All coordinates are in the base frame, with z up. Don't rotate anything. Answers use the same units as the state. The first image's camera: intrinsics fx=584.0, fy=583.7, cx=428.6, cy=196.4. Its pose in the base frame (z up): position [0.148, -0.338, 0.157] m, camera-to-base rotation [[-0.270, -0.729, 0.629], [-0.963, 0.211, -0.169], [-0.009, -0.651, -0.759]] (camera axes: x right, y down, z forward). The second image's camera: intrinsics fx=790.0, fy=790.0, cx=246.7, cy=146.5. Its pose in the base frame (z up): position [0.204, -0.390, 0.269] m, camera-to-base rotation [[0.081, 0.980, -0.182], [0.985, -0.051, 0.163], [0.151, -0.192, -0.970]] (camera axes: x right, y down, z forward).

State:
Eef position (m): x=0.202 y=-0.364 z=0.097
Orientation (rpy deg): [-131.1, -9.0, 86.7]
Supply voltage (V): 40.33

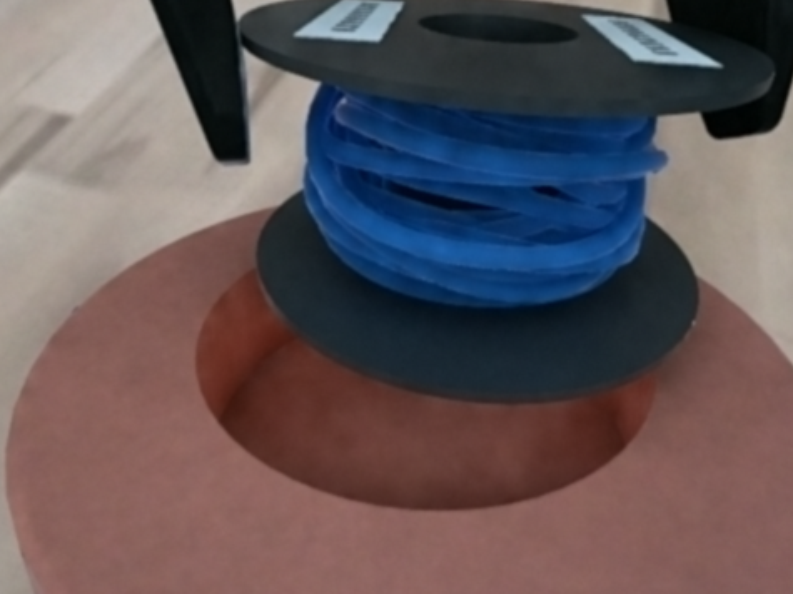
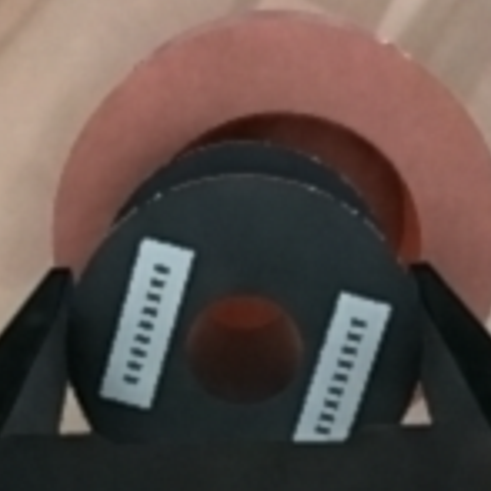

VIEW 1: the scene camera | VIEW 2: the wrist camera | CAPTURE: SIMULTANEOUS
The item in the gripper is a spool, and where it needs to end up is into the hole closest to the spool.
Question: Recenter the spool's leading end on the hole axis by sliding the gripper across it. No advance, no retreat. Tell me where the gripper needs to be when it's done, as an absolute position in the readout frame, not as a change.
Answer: x=0.199 y=-0.356 z=0.100

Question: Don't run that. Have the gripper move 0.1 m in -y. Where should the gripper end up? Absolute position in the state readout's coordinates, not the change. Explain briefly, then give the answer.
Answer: Now at x=0.202 y=-0.364 z=0.097
Move by x=0.000 y=-0.100 z=0.000
x: 0.202 + 0.000 = 0.202
y: -0.364 - 0.100 = -0.464
z: 0.097 + 0.000 = 0.097
Final answer: x=0.202 y=-0.464 z=0.097
